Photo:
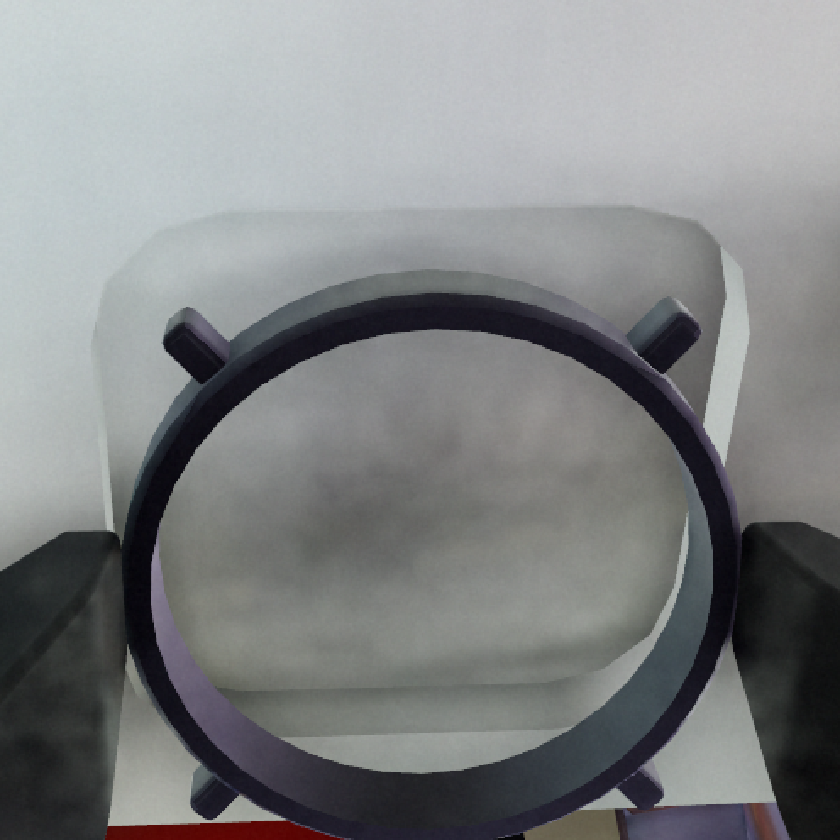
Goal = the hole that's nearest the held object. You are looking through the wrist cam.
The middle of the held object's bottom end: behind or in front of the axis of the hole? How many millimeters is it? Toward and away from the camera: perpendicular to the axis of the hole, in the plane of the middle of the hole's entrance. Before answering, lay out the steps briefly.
Leading end at (423, 550), hole at (415, 496)
Gap along the axis ≈ 6.0 mm
Pushed straight in, it lands at (415, 506)
Its miss has a component of 9.2 px away from the viewer
Scale that way ≈ 9.9 px/mm
Offset = 9.2 / 9.9 = 0.9 mm
Answer: behind, 0.9 mm
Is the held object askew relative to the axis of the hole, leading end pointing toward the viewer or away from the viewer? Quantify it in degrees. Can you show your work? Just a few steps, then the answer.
If it were straight, the held object would be seen about 38° from end-on
It's seen about 27° from end-on
Its tail end leans 38 - 27 = 11° toward the viewer, so its leading end points away from the viewer
Answer: away, 11 degrees
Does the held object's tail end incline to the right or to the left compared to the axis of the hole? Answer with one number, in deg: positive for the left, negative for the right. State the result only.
+1
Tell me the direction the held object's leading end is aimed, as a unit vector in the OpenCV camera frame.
[-0.01, -0.37, 0.93]
